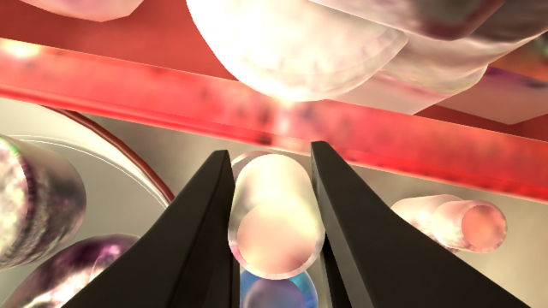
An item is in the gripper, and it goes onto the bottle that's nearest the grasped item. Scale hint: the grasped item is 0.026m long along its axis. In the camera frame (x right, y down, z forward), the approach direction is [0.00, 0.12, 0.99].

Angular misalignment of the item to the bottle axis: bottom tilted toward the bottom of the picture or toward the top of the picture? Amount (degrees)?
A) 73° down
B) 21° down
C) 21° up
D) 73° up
C

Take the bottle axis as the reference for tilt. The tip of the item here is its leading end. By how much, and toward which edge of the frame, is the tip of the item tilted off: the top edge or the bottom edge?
21° toward the top edge

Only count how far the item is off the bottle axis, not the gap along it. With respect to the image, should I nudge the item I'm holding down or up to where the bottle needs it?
up

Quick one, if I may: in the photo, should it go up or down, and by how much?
Up, 2.0 mm

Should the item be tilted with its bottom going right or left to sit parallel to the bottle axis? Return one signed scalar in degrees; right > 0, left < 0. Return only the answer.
2

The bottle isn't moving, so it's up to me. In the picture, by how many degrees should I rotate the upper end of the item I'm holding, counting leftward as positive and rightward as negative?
2°

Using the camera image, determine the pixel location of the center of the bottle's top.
(254, 181)

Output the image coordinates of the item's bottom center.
(273, 189)

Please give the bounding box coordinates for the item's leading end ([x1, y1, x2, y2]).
[235, 152, 310, 224]

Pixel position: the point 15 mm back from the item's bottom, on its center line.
(275, 214)

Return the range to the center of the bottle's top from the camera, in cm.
11.2 cm

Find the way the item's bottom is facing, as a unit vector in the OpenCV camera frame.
[-0.02, -0.25, 0.97]

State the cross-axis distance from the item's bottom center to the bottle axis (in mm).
4.9 mm
